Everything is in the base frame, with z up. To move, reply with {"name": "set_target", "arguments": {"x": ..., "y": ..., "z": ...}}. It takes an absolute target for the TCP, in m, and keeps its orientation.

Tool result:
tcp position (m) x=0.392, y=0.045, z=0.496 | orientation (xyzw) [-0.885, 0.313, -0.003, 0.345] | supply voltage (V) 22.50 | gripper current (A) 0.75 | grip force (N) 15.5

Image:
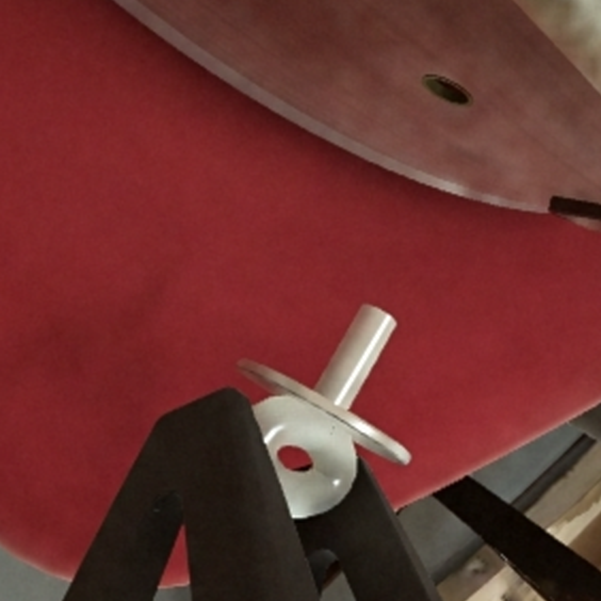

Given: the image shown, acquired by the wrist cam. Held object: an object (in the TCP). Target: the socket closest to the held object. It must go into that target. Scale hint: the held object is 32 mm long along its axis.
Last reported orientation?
[-0.885, 0.313, -0.003, 0.345]
